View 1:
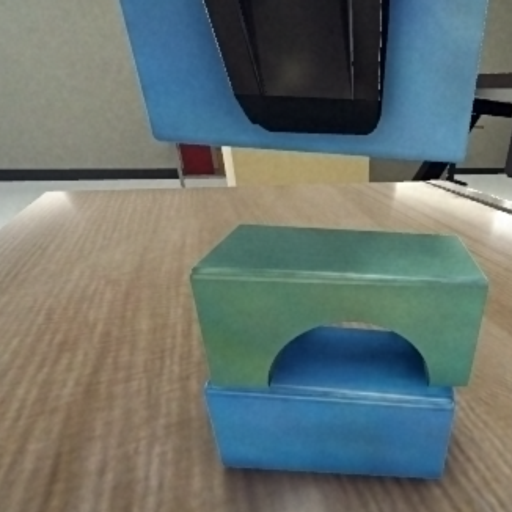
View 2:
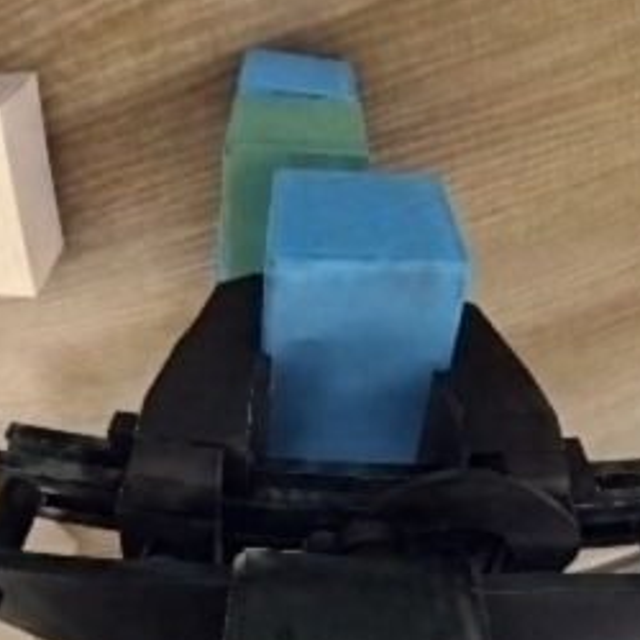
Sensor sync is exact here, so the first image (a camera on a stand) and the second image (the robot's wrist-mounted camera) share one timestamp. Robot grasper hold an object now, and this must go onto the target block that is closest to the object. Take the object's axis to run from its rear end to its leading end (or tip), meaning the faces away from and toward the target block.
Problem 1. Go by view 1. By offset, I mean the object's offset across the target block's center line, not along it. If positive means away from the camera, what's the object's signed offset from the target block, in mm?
+11.8 mm
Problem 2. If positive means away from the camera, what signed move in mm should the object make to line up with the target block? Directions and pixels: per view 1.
-11.8 mm
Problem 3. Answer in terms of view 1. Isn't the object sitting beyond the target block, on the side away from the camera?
Yes
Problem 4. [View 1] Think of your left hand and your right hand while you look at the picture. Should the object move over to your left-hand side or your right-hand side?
It should move over to the right-hand side.
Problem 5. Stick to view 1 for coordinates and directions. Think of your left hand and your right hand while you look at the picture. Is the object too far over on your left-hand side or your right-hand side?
It's too far over on the left-hand side.
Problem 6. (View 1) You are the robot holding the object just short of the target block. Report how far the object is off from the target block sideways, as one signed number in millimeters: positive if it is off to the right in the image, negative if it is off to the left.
-5.8 mm
